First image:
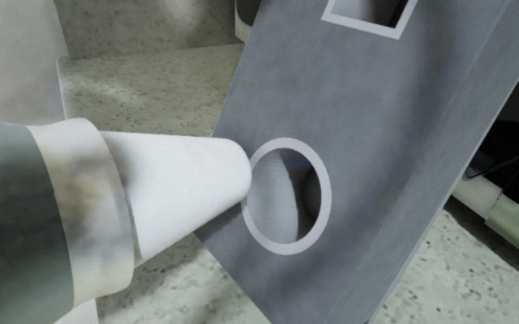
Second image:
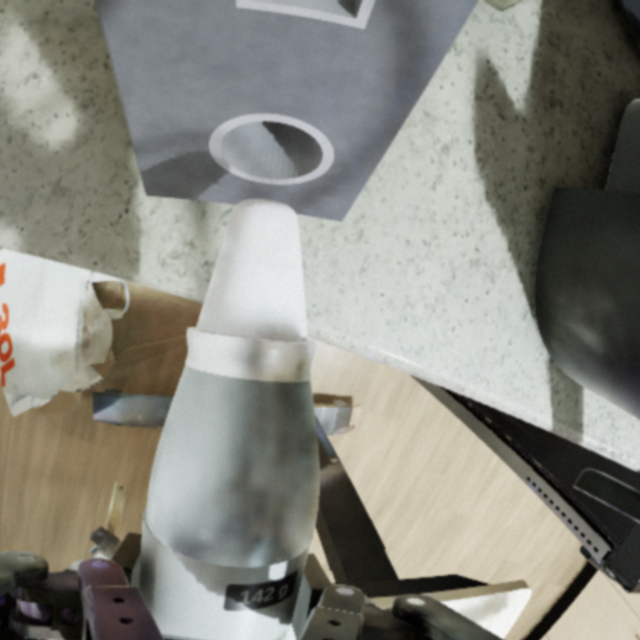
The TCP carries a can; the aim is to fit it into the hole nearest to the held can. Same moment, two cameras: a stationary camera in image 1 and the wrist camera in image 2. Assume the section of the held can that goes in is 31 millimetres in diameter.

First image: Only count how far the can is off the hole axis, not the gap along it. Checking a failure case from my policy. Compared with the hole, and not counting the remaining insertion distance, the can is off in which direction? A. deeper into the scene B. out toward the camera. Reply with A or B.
B
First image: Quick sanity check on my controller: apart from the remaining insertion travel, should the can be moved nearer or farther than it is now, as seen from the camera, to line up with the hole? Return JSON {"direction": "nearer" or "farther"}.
{"direction": "farther"}
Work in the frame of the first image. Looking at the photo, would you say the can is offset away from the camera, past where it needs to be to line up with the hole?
No
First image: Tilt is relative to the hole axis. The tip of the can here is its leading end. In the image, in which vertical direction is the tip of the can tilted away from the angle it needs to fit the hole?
Up
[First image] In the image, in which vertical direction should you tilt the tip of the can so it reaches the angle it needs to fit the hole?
Down
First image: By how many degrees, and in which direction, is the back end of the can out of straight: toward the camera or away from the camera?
7°, away from the camera
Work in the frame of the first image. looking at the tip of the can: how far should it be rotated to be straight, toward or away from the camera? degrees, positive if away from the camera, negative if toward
+7°
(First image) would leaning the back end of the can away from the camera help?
no
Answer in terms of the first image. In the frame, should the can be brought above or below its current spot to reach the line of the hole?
Below
